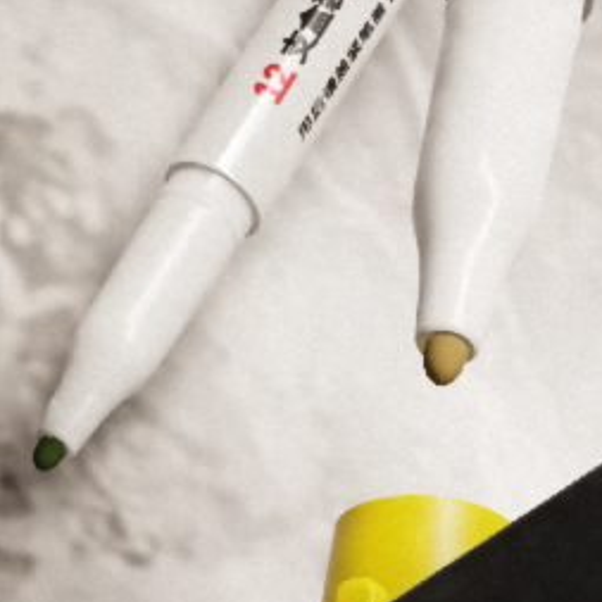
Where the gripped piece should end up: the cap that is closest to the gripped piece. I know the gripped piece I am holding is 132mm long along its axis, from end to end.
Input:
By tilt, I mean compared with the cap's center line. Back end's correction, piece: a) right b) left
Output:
b
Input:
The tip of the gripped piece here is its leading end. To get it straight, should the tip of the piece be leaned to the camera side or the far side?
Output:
Lean it 11° to the far side.
